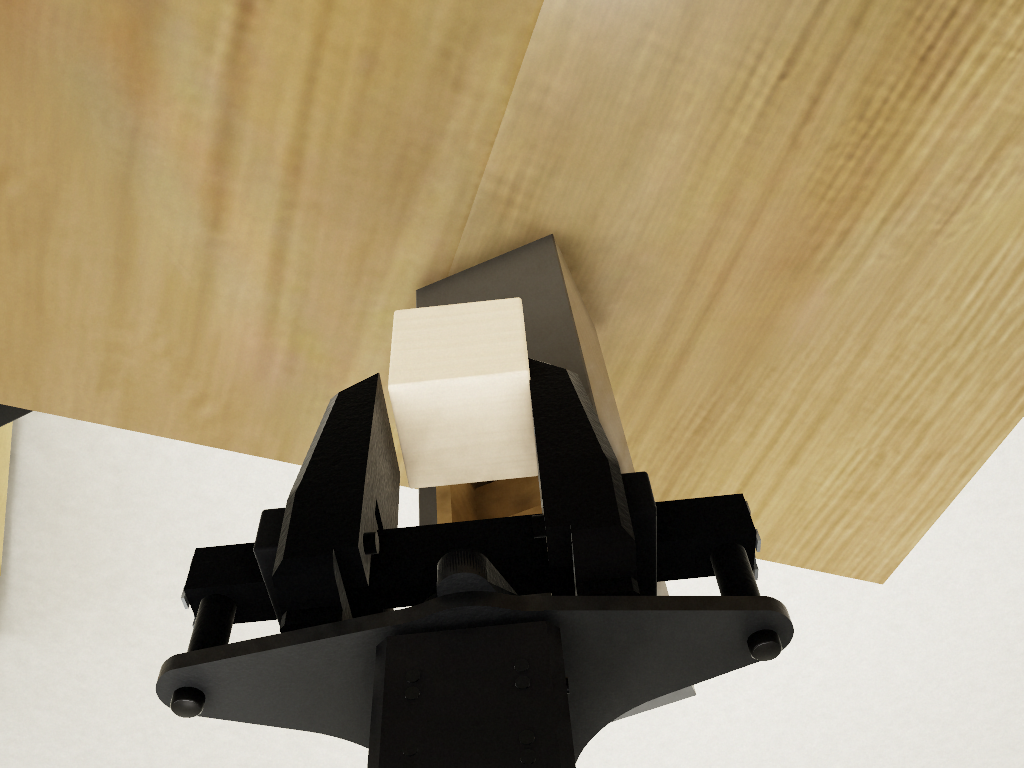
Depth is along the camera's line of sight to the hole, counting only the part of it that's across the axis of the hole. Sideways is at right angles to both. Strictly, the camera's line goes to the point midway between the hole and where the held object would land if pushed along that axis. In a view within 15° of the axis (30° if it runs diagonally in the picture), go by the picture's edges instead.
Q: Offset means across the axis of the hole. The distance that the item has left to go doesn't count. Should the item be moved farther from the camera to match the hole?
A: Yes

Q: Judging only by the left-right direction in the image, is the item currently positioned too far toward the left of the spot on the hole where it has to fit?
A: Yes

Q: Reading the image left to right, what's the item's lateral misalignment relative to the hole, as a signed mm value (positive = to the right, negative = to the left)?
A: -4.5 mm

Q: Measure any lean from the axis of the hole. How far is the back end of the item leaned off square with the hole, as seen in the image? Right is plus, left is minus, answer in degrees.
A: 17°

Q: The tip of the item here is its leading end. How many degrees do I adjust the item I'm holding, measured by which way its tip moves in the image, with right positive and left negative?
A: 17°

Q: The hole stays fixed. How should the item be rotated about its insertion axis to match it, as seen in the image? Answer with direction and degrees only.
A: counterclockwise 2 degrees

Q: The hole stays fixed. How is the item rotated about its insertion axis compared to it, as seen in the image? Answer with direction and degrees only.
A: clockwise 2 degrees

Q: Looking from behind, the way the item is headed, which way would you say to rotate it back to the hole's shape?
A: Counterclockwise.
